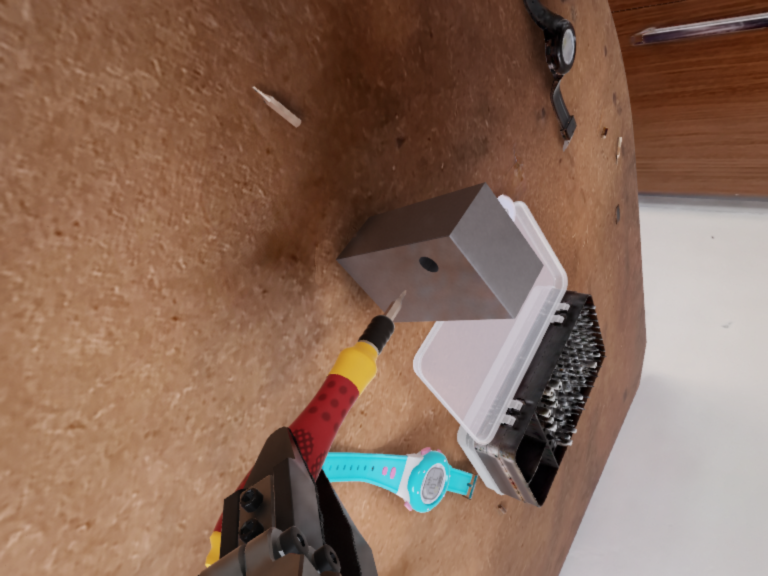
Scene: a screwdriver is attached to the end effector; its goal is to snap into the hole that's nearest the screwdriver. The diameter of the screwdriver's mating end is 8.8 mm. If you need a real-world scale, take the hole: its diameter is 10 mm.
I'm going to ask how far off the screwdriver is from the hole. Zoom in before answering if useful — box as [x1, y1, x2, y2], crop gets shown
[330, 220, 470, 360]
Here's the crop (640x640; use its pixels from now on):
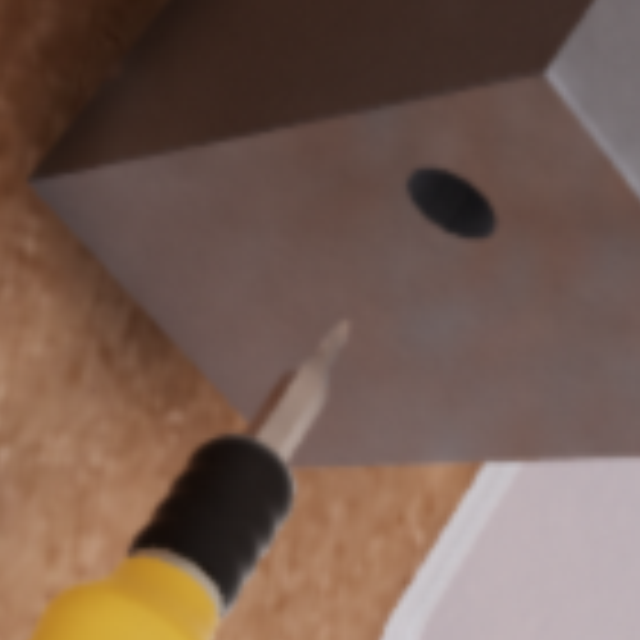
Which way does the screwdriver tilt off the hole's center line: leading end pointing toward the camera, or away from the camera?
away
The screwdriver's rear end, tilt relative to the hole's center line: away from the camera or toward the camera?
toward
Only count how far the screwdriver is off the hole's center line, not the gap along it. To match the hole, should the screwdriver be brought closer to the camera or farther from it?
Farther
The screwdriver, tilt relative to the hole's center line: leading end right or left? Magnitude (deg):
0.9° left
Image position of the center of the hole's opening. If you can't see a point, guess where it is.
(451, 203)
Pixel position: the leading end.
(346, 322)
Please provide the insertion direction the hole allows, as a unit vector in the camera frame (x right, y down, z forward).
[0.52, -0.73, 0.46]
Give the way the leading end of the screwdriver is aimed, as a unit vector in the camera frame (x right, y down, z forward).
[0.44, -0.63, 0.64]
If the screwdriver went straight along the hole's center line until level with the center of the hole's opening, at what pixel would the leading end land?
(452, 167)
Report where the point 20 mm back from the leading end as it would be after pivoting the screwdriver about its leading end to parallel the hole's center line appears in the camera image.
(234, 486)
